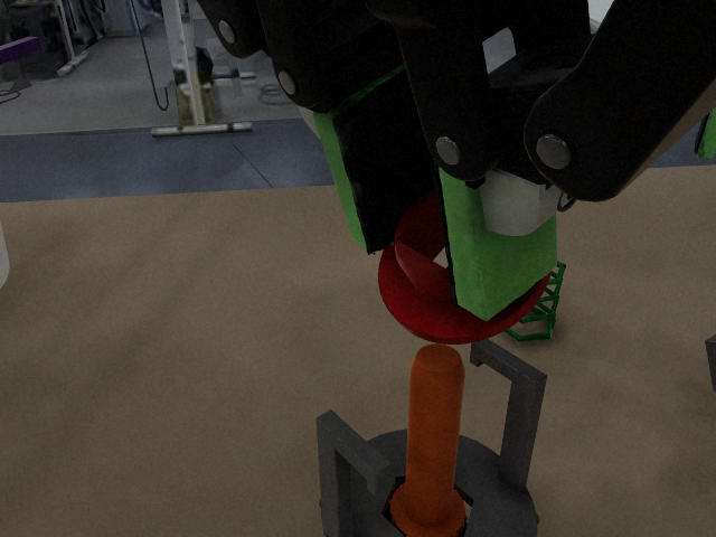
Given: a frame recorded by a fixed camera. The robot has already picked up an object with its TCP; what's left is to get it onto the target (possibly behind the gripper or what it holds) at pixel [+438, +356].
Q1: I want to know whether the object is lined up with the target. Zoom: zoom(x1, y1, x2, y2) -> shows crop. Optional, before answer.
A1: zoom(380, 170, 650, 440)
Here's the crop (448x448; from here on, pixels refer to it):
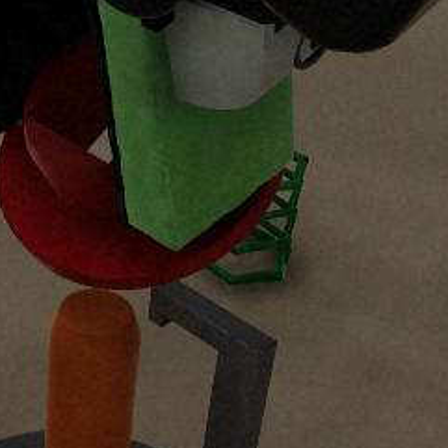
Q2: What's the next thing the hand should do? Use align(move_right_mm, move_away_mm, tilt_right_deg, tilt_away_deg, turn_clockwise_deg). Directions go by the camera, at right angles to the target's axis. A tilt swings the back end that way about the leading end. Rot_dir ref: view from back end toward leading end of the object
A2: align(-4.4, -1.1, 20, 27, 0)
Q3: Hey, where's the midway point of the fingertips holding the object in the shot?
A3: (110, 142)
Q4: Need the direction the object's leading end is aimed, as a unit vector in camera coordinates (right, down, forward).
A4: [0.42, 0.51, 0.75]
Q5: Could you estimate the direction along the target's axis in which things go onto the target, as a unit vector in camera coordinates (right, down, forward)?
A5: [0.01, 0.85, 0.53]
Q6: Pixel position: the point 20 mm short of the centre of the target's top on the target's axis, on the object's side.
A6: (103, 200)
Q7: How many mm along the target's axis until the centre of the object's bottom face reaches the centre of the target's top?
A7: 26.6 mm
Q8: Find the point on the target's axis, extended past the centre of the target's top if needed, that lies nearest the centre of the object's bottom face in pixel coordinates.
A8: (106, 161)
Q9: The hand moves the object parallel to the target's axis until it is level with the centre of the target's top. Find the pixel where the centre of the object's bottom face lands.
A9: (125, 308)
